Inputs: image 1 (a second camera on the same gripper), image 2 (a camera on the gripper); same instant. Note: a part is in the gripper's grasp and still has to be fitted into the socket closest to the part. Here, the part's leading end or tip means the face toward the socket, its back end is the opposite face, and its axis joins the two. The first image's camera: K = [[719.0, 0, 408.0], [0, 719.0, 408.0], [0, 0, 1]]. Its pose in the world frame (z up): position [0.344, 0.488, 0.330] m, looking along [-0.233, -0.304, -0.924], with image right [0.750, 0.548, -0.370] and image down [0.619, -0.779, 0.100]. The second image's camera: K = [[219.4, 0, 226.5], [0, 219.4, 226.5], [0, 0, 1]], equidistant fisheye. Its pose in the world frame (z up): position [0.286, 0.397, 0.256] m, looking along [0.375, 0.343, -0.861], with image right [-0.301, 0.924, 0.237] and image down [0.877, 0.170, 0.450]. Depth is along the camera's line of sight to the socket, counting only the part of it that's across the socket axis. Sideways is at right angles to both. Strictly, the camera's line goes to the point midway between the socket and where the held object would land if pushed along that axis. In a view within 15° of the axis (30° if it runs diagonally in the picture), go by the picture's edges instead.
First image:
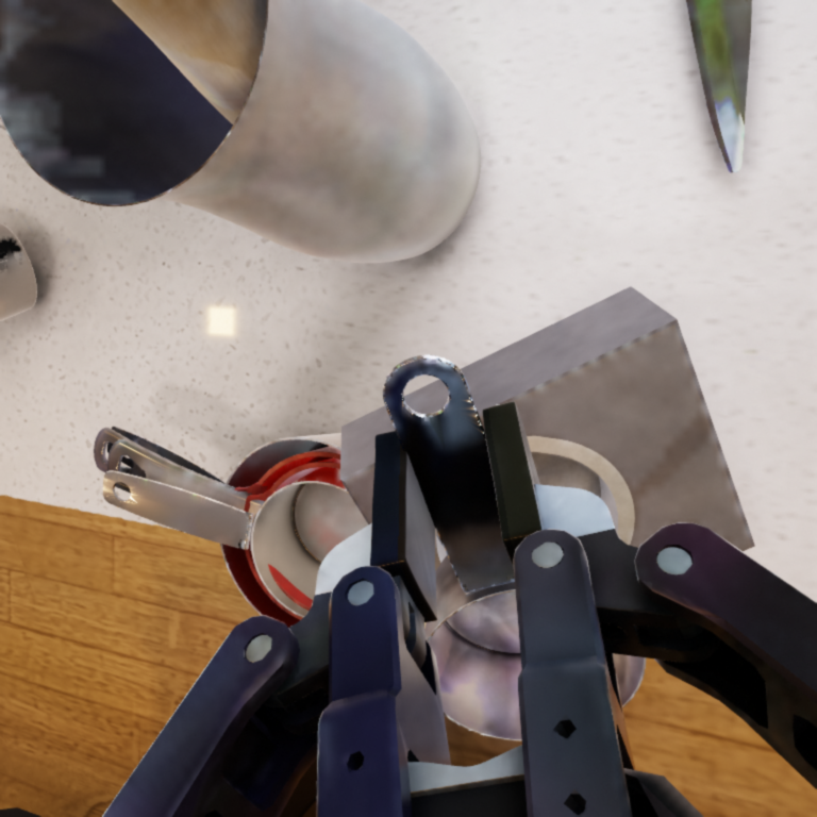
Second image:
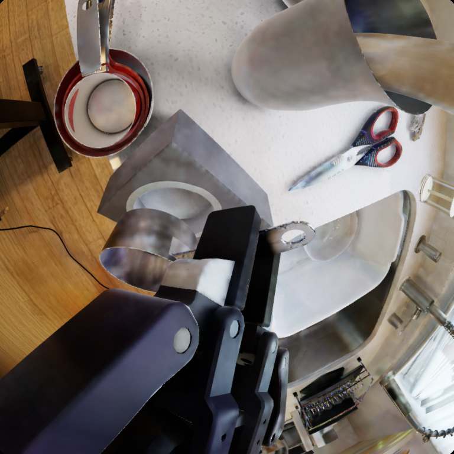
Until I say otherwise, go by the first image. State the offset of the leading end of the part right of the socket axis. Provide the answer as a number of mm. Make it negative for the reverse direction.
-7.5
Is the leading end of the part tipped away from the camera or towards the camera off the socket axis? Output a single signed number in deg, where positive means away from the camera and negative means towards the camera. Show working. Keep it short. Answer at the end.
Leading end at [521, 592]
10 mm back along its center line: [524, 618]
If it were straight, that would be at [529, 615]
The difference has a component of 1.5 px away from the camera
At about 2.88 px/mm, that's 1.5 / 2.88 = 0.5 mm
Its back end leans asin(0.5 / 10) = 3° that way, so its leading end points towards the camera
Answer: -3
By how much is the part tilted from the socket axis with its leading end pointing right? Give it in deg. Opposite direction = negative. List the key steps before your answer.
Leading end at [521, 592]
10 mm back along its center line: [524, 618]
If it were straight, that would be at [529, 615]
The difference has a component of 5.3 px left
At about 3.69 px/mm, that's 5.3 / 3.69 = 1.4 mm
Its back end leans asin(1.4 / 10) = 8° that way, so its leading end points right
Answer: 8
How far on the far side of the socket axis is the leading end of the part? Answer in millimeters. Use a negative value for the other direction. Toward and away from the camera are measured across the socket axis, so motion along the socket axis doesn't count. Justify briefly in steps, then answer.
The first image: leading end at [521, 592], socket at [527, 533]
The second image: leading end at [157, 235], socket at [173, 215]
Let g be the gap along the axis, d the offset away from the first image's camera, and s the offset to the right in the first image
s ≈ -7.5 mm
In the first image it looks 14.7 mm out along the axis: 0.59 g + 0.81 d + 0.02 s = 14.7
In the second image it looks -9.3 mm across the axis (right is positive): -0.69 d + 0.72 s = -9.3
Solving: g = 17.4 mm, d = 5.7 mm
Answer: 5.7
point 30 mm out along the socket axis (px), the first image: [552, 597]
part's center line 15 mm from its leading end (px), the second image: [150, 255]
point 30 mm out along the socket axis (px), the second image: [169, 255]
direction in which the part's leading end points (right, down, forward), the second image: [0.07, -0.78, 0.62]
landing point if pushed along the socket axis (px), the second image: [160, 212]
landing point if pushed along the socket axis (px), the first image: [509, 555]
